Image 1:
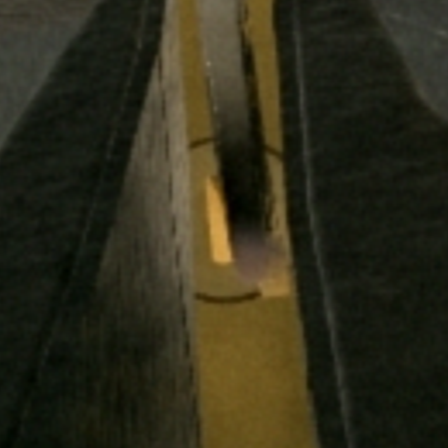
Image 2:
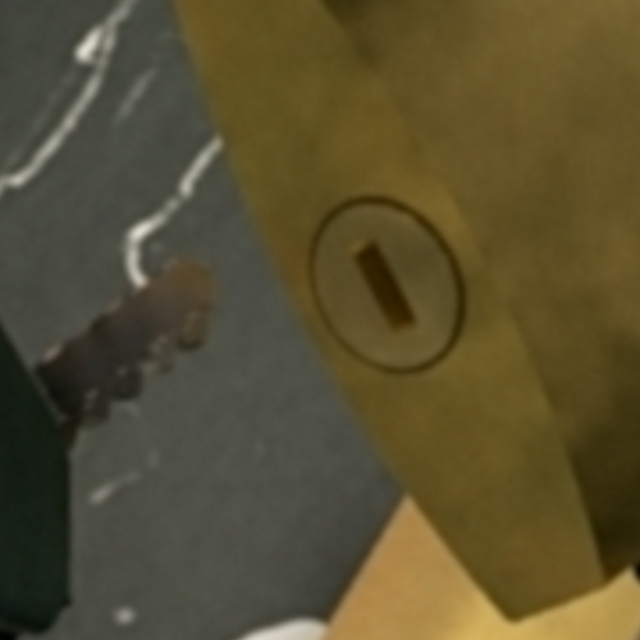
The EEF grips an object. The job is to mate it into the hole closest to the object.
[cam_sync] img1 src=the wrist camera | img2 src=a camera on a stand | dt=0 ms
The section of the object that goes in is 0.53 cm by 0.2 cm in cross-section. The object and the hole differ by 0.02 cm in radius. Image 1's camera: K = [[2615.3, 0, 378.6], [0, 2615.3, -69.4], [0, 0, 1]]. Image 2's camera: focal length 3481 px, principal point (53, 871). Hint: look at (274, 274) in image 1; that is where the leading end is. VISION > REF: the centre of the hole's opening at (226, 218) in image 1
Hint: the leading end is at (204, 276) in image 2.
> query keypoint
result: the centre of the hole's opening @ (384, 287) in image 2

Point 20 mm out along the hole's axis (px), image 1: (201, 154)
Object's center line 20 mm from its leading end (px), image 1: (252, 180)
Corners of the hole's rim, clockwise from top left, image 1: (204, 176), (237, 172), (248, 260), (213, 264)
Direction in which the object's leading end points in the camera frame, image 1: [0.02, 0.39, 0.92]
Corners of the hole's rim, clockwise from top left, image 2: (348, 250), (373, 236), (421, 323), (395, 336)
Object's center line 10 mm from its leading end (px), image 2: (114, 348)
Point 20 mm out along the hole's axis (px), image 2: (200, 402)
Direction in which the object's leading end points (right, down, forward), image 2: [0.57, -0.54, 0.62]
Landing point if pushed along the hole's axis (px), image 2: (302, 218)
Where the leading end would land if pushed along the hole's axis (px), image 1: (283, 301)
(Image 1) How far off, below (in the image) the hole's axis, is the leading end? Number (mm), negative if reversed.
5.8
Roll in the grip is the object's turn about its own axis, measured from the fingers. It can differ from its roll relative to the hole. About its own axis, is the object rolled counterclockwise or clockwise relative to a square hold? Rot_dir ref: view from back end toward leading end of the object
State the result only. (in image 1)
Counterclockwise
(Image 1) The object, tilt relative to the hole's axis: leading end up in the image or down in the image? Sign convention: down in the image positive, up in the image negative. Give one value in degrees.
5
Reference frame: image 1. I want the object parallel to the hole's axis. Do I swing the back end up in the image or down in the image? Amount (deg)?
5° down
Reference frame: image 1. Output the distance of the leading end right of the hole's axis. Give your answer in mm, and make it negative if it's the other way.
4.1
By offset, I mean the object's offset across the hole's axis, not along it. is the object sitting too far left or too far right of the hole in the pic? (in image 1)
too far right
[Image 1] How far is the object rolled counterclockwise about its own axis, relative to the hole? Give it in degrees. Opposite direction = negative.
2
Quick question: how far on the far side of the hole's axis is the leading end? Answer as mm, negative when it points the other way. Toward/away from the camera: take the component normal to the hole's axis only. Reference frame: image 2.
3.0
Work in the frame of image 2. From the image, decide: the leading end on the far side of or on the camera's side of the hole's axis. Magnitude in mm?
3.0 mm to the far side
